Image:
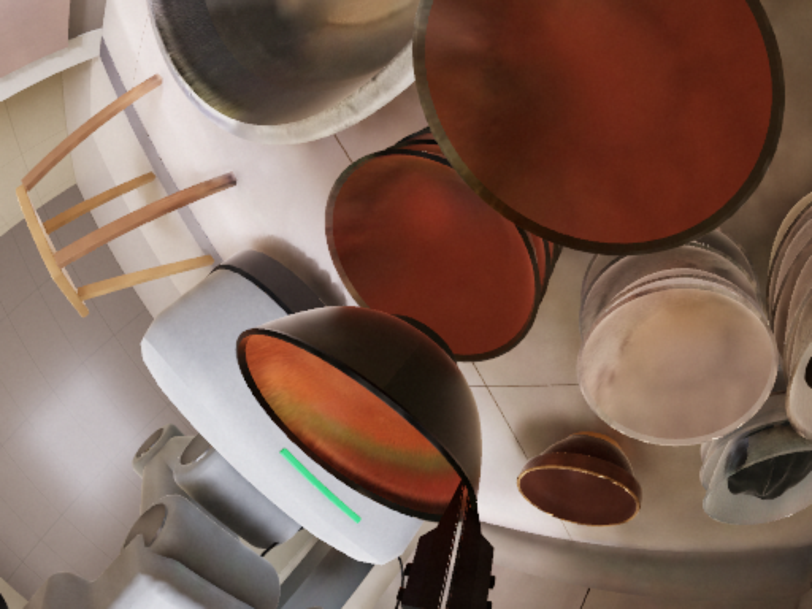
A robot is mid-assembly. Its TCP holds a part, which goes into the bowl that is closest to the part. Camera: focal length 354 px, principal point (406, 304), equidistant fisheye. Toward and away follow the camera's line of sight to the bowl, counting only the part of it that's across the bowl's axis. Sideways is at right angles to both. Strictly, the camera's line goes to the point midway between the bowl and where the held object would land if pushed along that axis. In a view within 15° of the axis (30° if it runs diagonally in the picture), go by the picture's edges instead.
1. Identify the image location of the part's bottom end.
(413, 353)
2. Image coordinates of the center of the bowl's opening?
(417, 271)
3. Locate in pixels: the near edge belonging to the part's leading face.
(437, 331)
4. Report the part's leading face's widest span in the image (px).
99
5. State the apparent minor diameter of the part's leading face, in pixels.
56
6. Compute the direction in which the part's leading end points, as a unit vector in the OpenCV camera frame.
[0.52, -0.57, 0.64]
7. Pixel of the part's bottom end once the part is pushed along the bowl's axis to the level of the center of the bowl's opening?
(435, 326)
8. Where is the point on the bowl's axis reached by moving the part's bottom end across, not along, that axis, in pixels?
(392, 297)
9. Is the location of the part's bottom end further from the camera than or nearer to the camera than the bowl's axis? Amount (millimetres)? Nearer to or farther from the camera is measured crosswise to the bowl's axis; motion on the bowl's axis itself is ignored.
23.5 mm further
